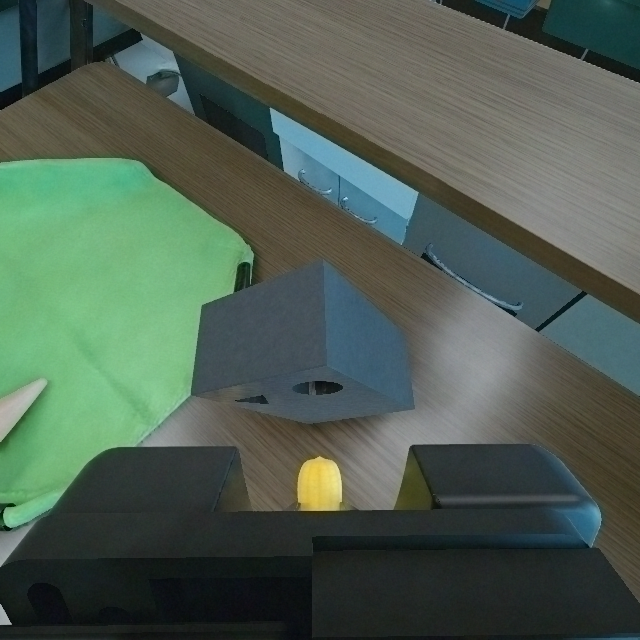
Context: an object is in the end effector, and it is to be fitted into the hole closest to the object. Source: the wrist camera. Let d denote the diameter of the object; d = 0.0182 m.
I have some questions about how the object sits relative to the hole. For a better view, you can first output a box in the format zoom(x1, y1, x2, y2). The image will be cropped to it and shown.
zoom(260, 320, 450, 510)
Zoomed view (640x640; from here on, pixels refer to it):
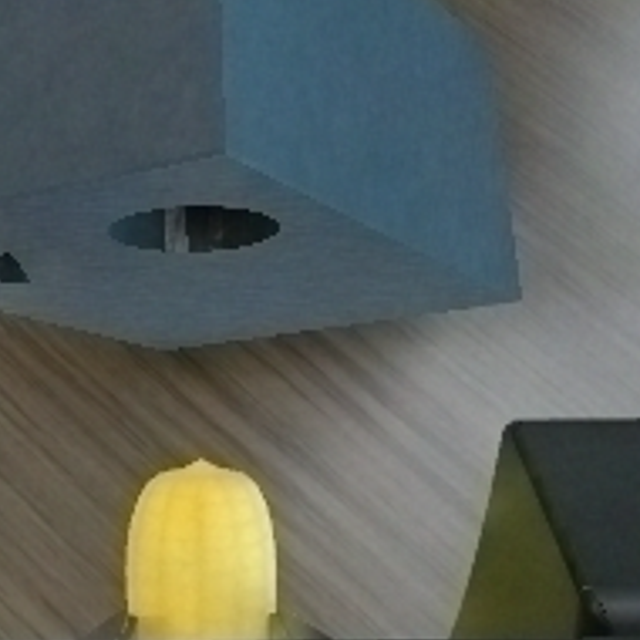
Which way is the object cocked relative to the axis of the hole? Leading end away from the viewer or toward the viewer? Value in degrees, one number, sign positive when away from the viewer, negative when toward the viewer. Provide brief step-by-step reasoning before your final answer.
If it were straight, the object would be seen about 85° from end-on
It's seen about 97° from end-on
Its tail end leans 97 - 85 = 12° away from the viewer, so its leading end points toward the viewer
=> -12
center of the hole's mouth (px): (193, 230)
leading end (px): (200, 458)
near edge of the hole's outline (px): (193, 206)
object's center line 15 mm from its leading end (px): (201, 590)
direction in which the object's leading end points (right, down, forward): [-0.01, -0.97, 0.23]
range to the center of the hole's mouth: 16.6 cm
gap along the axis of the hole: 28.0 mm
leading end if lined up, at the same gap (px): (199, 456)
